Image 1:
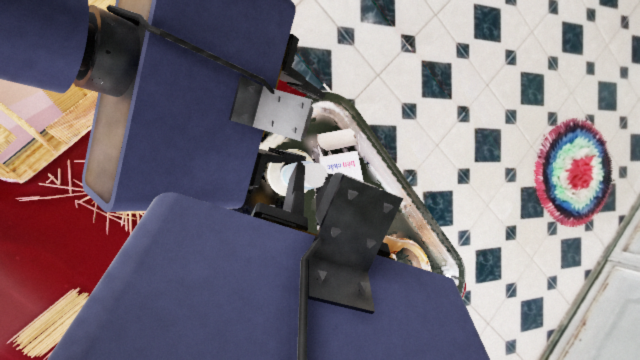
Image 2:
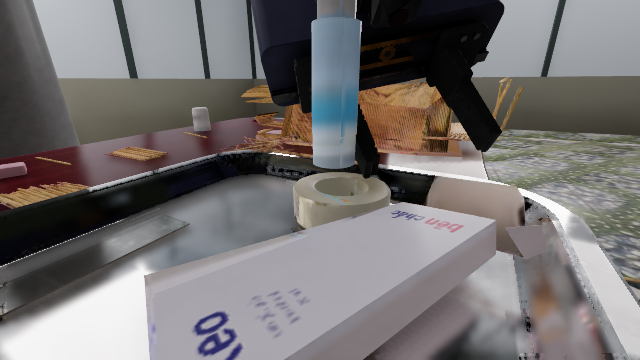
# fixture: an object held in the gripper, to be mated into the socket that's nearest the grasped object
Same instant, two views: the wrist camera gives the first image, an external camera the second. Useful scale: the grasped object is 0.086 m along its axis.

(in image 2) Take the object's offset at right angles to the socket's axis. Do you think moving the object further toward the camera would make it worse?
No

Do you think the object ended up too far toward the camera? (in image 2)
No

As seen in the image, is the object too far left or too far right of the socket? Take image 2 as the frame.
Too far left
